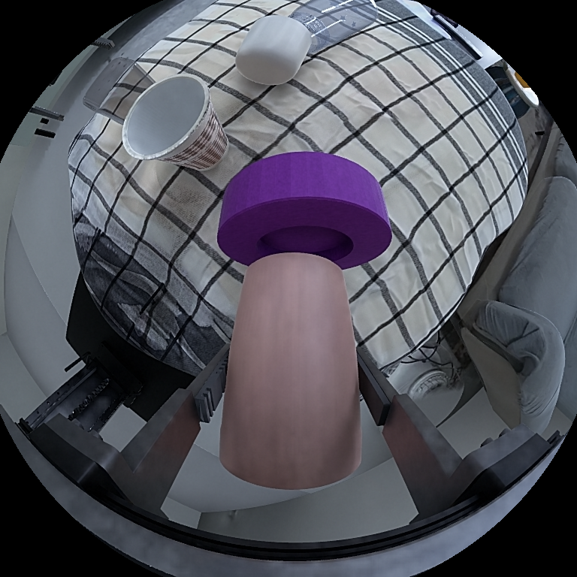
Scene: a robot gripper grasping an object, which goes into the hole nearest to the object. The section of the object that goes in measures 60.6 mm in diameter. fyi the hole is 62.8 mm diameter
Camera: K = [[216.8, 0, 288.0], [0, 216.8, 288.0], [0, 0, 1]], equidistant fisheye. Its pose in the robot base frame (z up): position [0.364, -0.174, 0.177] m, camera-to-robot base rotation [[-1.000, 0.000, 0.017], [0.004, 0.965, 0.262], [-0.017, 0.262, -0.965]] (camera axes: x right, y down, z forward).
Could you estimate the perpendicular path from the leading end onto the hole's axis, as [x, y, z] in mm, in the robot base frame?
[-6.8, 1.6, -3.0]
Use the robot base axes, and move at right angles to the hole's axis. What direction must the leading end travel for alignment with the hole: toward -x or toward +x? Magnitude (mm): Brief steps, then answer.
Move to the right ≈ 6.6 mm, along [-1.00, -0.02, 0.03]
Move further from the camera ≈ 3.7 mm, along [-0.04, 0.47, -0.88]
x: 6.6 × -1.0 + 3.7 × -0.04 = -6.7 mm
Answer: -x, 6.7 mm
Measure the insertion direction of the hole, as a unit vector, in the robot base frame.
[0.00, -0.88, -0.47]
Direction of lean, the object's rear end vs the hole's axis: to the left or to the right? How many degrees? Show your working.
Leading end at (294, 275)
50 mm back along its center line: (292, 361)
If it were straight, that would be at (294, 360)
The difference has a component of 1.0 px to the left
At about 1.81 px/mm, that's 1.0 / 1.81 = 0.6 mm
Its rear end leans asin(0.6 / 50) = 1° that way, so its leading end points to the right
Answer: Left, 1 deg
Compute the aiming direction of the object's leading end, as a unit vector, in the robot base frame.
[-0.02, -0.81, -0.59]
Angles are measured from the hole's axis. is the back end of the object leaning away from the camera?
no
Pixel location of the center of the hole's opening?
(304, 249)
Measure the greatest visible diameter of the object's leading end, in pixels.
96 px
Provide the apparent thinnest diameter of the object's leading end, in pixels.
41 px
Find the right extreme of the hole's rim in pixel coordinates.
(352, 249)
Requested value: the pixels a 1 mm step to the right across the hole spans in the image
1.6
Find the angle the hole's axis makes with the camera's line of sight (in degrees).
67 deg
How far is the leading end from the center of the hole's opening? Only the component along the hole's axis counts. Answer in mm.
18.5 mm
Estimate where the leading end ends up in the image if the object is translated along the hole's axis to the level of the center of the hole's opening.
(294, 247)
